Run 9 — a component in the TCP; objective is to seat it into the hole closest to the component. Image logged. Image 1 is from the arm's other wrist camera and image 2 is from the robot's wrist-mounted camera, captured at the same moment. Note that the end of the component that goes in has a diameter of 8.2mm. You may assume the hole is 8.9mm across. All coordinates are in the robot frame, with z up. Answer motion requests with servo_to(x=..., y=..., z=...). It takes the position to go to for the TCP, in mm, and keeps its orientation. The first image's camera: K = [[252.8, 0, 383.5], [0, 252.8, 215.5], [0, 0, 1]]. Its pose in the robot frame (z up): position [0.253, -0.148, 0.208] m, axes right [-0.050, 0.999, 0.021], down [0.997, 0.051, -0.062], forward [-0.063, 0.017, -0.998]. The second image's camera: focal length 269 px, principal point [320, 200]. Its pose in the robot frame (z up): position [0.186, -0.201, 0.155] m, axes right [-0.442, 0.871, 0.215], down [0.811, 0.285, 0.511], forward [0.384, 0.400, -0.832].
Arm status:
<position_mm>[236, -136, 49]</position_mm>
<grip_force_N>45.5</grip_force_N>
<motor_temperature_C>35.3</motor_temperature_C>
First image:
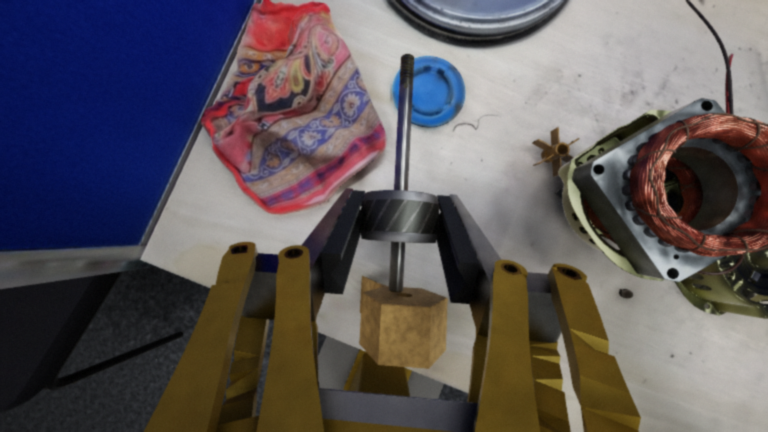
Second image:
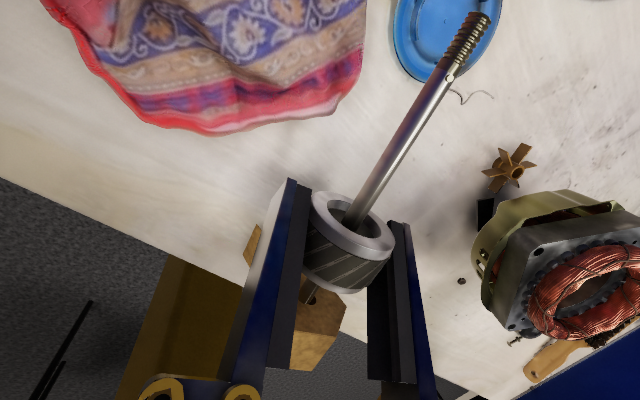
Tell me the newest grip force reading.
45.5 N
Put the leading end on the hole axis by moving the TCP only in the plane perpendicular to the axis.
servo_to(x=236, y=-130, z=46)
